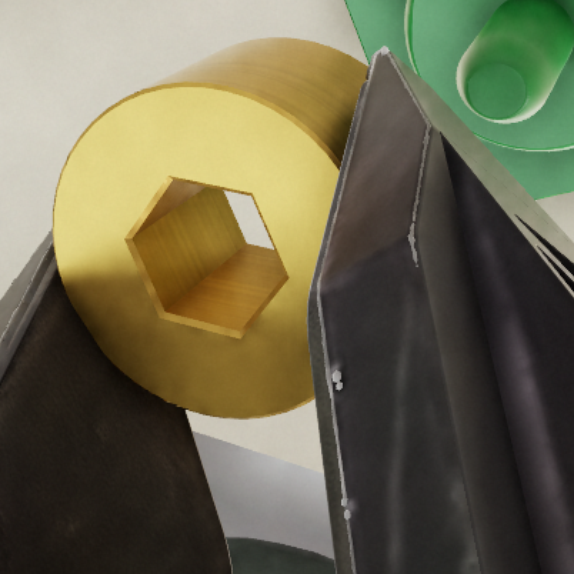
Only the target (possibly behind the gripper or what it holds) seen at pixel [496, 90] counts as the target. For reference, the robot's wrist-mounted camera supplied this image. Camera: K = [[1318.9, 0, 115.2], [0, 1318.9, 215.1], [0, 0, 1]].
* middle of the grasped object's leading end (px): (287, 190)
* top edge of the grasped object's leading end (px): (304, 38)
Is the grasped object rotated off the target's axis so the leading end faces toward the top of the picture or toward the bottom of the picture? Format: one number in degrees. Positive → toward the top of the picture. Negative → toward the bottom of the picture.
-7
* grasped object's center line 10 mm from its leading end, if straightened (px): (244, 242)
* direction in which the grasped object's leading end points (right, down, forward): [0.46, -0.30, 0.83]
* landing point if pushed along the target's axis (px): (375, 85)
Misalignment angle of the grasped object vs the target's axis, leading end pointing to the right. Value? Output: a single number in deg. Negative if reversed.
2
